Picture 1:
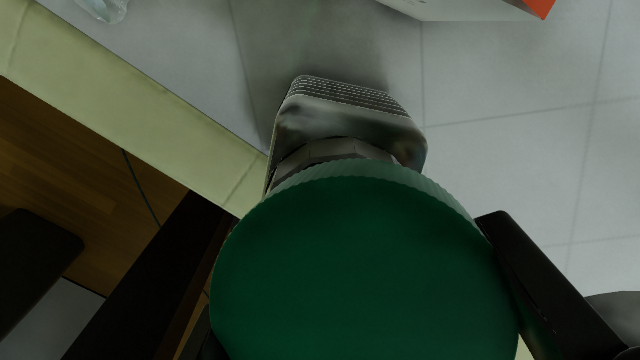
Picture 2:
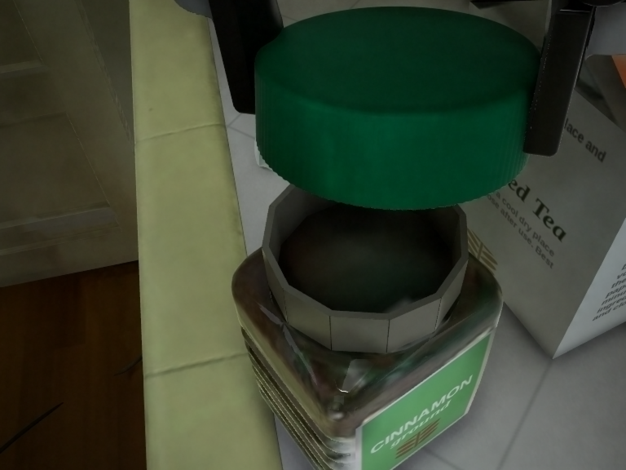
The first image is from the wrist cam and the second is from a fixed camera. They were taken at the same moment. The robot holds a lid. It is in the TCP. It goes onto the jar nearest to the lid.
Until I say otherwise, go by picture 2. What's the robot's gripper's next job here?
Swing the lid's tail end 15.4° toward the viewer, pivoting on its leading end. Move the lid 0.57 cm to the left and 0.35 cm toward the viewer. Then guide it straight on.
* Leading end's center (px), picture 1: (357, 280)
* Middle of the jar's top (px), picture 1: (340, 230)
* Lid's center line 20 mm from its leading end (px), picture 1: (353, 325)
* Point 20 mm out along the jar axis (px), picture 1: (344, 264)
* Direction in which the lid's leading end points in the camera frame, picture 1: [0.15, -0.20, 0.97]
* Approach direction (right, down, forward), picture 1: [0.00, -0.41, 0.91]
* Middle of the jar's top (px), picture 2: (364, 231)
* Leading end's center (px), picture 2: (390, 134)
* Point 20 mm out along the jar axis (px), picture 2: (365, 184)
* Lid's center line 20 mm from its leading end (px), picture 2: (395, 56)
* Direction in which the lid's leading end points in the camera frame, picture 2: [0.01, 0.80, 0.60]
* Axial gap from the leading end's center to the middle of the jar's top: 3.50 cm
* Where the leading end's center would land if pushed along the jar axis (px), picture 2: (384, 222)
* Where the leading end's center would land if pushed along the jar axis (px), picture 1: (347, 215)
